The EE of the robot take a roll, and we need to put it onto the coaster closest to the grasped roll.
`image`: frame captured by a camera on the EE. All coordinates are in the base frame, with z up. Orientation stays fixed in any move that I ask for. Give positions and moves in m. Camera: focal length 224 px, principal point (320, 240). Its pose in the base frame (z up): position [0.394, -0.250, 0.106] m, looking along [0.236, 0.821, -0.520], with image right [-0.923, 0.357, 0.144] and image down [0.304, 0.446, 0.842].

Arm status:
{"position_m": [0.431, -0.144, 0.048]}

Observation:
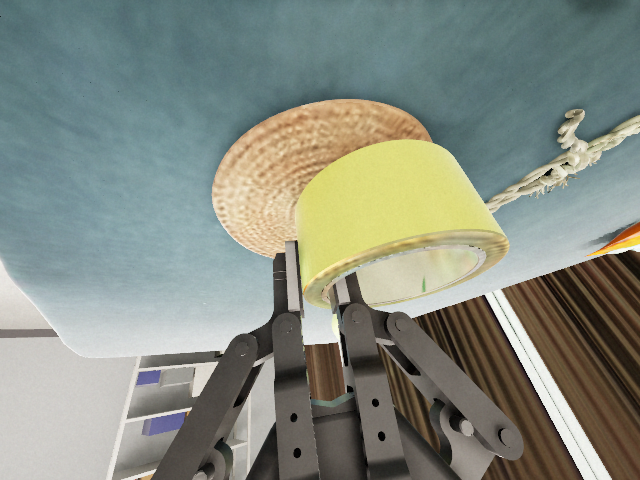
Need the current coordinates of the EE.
[0.431, -0.144, 0.048]
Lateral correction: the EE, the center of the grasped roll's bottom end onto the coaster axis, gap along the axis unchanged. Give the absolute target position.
[0.461, -0.136, 0.048]
